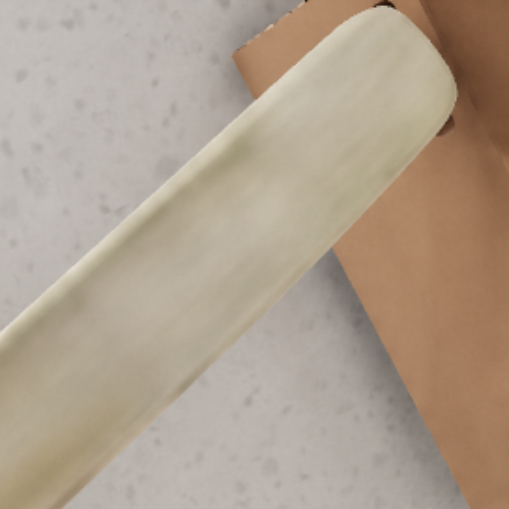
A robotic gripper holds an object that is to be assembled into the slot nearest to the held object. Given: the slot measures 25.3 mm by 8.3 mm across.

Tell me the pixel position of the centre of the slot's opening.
(411, 69)
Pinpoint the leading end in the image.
(423, 44)
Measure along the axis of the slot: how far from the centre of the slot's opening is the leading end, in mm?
6 mm
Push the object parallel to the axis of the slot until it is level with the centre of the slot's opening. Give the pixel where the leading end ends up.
(457, 26)
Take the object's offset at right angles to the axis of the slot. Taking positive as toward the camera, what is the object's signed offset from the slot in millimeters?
+16 mm
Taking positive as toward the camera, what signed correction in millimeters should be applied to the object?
-16 mm
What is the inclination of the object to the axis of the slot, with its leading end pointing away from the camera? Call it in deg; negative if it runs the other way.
10.1
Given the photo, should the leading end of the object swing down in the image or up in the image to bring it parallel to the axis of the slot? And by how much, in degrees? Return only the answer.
Down, 12.6 degrees
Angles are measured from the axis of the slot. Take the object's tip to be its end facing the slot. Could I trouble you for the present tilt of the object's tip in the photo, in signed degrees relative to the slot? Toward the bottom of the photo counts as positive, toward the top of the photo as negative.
-12.6°
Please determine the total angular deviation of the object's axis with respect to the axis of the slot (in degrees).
16.1 degrees
